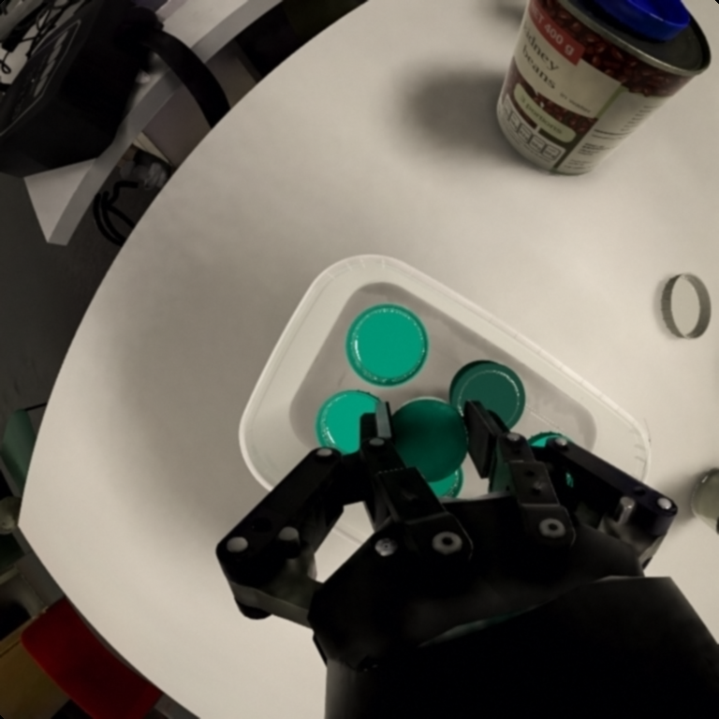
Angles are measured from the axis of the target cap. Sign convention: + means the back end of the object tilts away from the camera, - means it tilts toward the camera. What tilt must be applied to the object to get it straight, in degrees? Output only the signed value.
+8
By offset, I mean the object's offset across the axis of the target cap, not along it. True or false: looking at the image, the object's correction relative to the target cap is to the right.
False
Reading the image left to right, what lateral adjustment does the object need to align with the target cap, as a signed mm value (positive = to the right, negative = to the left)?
-1.0 mm
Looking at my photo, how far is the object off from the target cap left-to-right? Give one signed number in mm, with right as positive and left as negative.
+1.0 mm
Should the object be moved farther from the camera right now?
Yes
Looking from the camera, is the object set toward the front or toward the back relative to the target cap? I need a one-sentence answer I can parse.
It is set toward the front.
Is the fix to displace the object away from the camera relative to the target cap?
Yes
